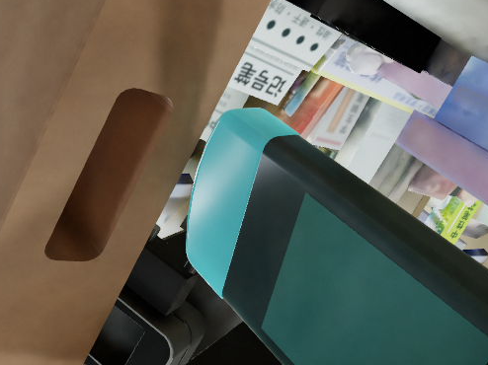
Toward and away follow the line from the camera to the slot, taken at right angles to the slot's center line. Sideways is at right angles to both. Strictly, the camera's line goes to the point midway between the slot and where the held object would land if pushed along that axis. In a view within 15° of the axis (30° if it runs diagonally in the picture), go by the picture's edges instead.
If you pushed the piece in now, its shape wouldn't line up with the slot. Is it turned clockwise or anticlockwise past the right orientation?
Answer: It's turned anticlockwise past it.
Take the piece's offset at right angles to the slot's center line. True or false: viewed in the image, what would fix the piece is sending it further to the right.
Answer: False
